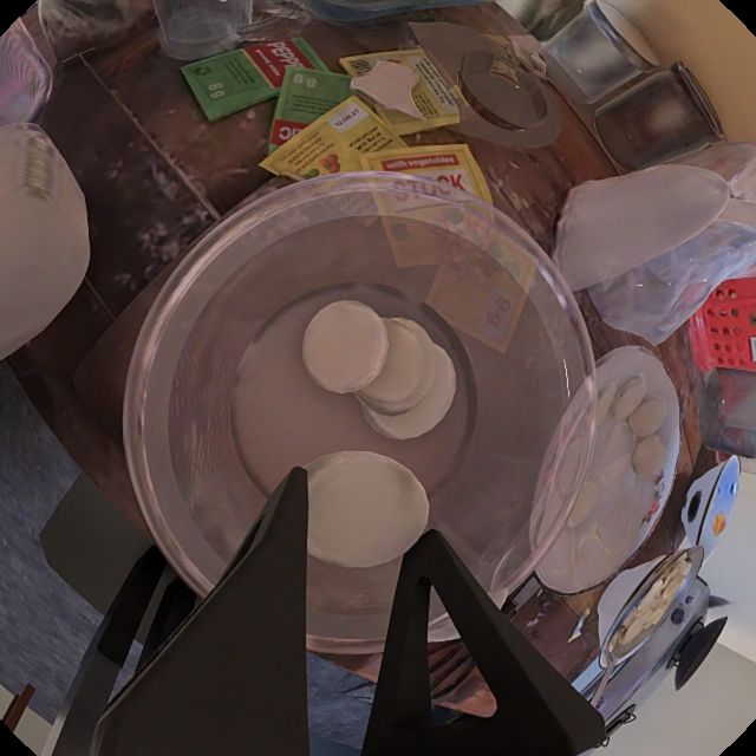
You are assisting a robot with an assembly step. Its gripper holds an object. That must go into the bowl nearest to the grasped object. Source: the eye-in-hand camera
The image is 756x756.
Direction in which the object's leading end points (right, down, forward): [-0.25, -0.09, 0.96]
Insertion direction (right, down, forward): [-0.27, -0.06, 0.96]
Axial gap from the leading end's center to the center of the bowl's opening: 2.4 mm
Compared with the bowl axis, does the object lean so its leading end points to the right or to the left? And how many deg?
1° right
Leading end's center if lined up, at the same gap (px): [416, 448]
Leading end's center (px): [356, 509]
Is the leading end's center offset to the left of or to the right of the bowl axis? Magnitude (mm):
19.1 mm left
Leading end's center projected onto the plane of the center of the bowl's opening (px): [354, 506]
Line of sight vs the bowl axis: 26°
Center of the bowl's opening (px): [413, 446]
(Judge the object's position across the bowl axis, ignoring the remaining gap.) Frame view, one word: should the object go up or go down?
up
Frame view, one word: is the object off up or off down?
down
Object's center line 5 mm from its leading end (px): [359, 517]
